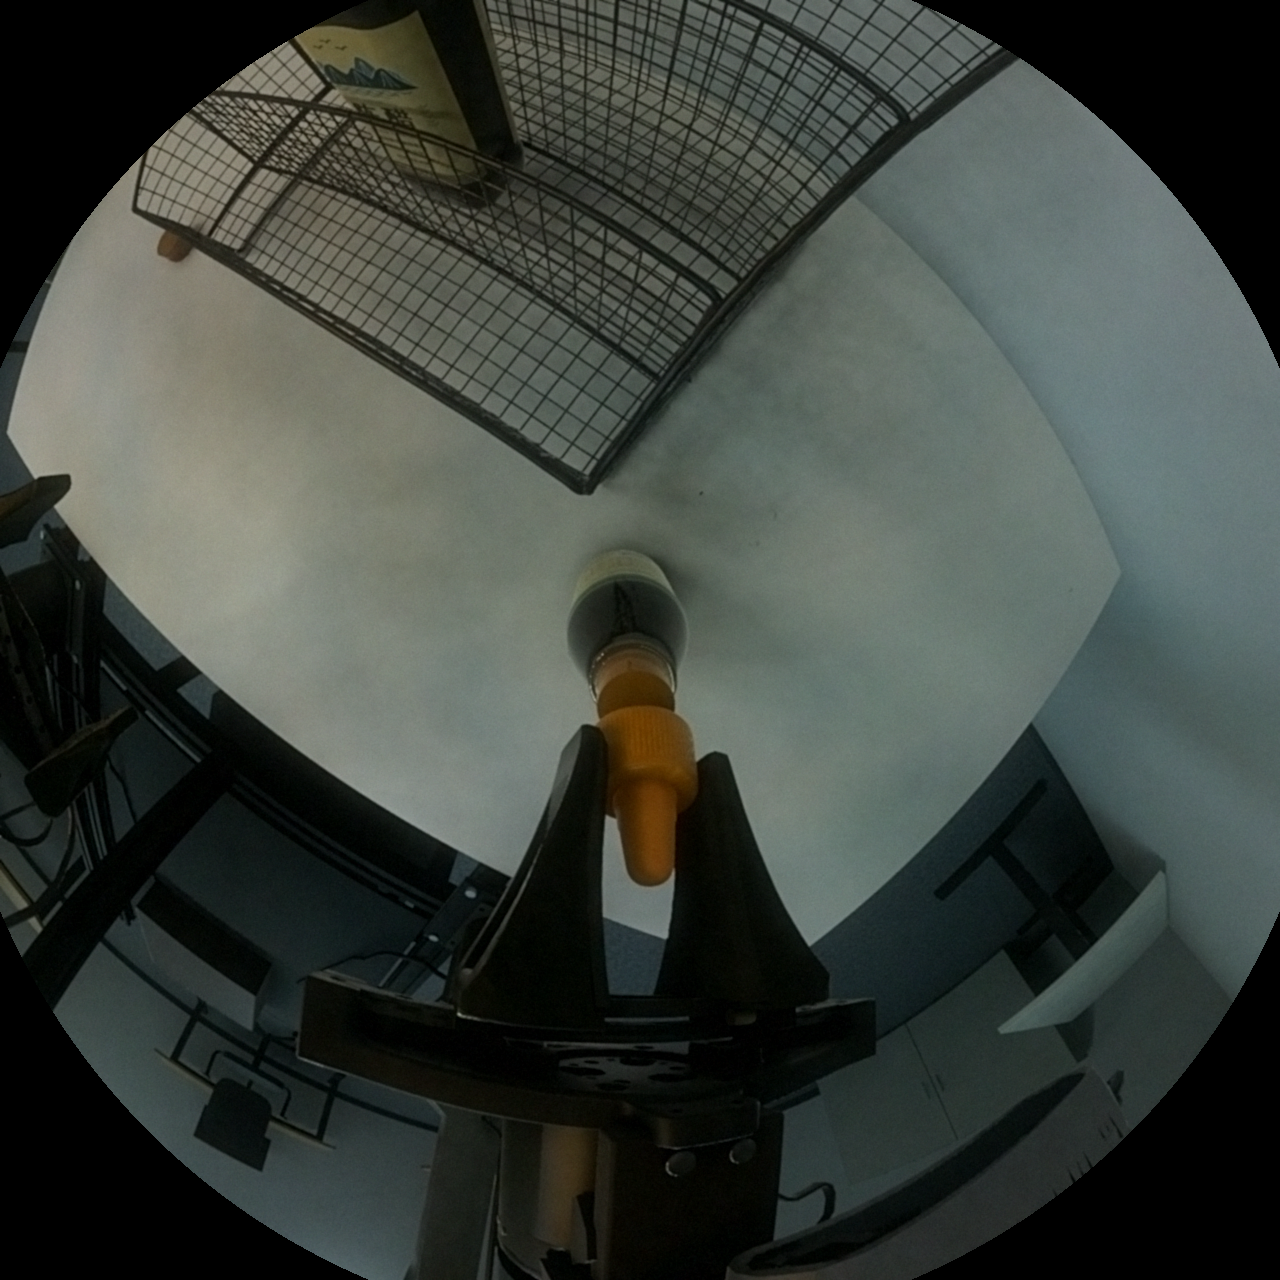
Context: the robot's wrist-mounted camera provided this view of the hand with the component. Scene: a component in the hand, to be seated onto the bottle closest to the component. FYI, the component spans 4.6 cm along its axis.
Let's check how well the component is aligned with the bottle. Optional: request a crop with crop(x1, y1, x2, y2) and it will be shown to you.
crop(480, 580, 840, 940)
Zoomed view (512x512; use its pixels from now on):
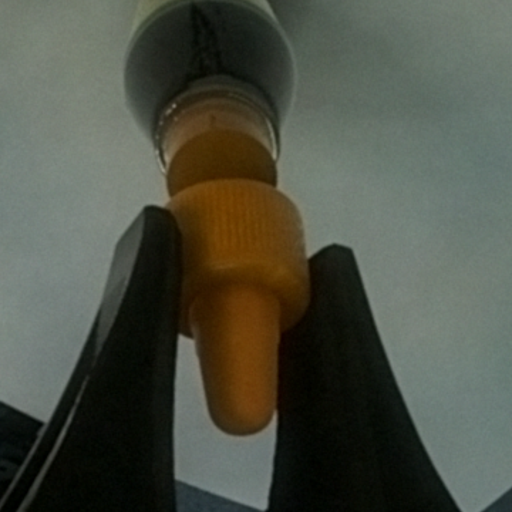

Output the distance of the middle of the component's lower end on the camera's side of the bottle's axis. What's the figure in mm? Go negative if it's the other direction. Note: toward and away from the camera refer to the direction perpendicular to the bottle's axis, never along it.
-4.5

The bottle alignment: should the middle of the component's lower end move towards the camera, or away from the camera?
towards

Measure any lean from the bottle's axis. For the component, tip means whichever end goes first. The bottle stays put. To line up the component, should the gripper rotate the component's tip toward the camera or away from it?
Rotate the tip 18° away from the camera.

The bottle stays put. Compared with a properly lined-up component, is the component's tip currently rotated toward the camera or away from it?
The tip is rotated 18° toward the camera.

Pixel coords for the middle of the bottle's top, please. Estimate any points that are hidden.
(222, 181)

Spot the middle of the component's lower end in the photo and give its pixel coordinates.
(228, 229)

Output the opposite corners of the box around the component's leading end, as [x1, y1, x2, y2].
[153, 177, 302, 274]

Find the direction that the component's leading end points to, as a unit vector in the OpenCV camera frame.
[-0.06, -0.61, 0.79]

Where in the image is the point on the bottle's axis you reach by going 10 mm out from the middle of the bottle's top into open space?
(224, 202)

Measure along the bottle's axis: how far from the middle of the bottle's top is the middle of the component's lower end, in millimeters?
13.6 mm

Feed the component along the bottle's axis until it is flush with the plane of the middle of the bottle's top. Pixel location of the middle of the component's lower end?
(224, 198)

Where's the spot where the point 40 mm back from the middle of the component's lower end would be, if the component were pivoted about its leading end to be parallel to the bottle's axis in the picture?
(244, 357)
